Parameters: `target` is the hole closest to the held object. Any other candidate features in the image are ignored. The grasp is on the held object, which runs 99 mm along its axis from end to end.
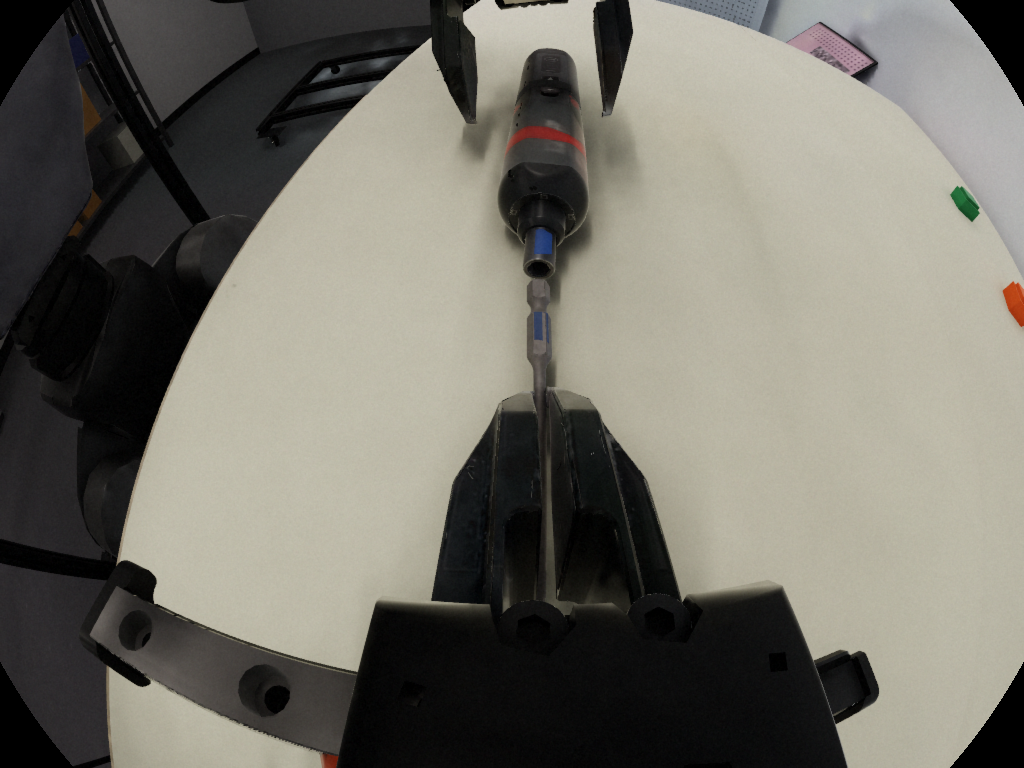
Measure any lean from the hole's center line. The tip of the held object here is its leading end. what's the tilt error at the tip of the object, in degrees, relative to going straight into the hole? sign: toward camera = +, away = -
+3.3°
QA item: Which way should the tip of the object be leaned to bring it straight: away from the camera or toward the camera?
The tip should be leaned 3.3° away from the camera.
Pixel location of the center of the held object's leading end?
[538, 283]
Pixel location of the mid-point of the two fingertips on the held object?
[539, 397]
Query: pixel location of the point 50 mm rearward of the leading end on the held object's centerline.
[540, 444]
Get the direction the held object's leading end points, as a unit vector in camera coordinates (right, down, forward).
[0.02, -0.93, 0.37]
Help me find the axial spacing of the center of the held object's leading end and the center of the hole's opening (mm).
6.3 mm
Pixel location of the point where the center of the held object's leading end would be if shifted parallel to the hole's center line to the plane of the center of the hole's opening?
[539, 268]
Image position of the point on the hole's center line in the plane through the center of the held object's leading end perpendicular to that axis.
[538, 284]
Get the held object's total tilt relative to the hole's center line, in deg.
5.1°
